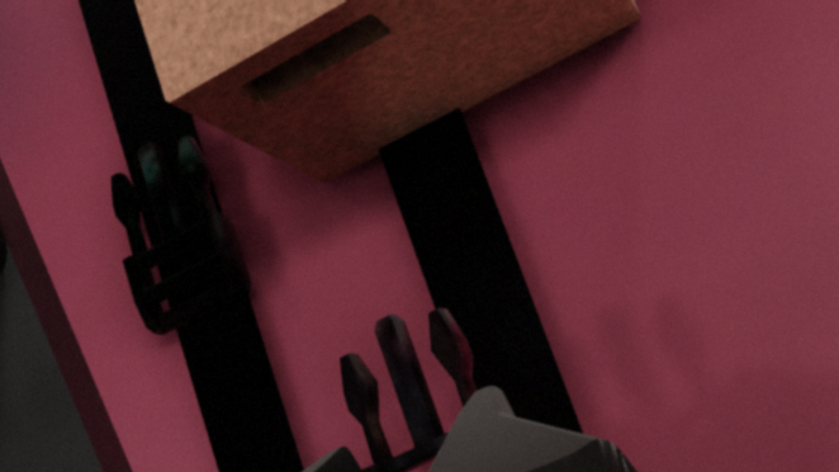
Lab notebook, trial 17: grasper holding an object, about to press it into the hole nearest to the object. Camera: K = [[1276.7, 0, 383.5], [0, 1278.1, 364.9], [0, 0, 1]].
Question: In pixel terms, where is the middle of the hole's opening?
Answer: (314, 60)
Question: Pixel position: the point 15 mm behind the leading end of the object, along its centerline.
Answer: (419, 409)
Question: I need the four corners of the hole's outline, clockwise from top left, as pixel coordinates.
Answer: (235, 89), (370, 12), (393, 31), (261, 104)
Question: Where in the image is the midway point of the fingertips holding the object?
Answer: (430, 453)
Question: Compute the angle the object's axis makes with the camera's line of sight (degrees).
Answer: 73
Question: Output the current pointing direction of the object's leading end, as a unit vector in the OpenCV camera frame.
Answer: [-0.32, -0.91, 0.26]
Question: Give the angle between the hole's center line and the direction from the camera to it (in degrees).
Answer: 62
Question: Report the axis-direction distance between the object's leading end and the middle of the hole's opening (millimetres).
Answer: 39.7
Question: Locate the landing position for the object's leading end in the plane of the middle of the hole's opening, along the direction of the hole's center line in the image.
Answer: (309, 94)
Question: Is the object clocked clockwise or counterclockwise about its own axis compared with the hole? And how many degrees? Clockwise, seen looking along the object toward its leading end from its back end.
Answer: 5 degrees counterclockwise
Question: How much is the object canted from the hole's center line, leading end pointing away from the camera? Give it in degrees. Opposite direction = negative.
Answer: 1
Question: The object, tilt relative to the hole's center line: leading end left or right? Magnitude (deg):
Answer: 0 degrees
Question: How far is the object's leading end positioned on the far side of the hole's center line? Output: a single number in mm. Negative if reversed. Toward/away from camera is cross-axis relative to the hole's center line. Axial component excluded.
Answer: 9.8
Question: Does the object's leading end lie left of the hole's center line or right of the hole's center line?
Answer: Left
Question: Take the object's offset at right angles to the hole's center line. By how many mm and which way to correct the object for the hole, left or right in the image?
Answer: 2.3 mm right
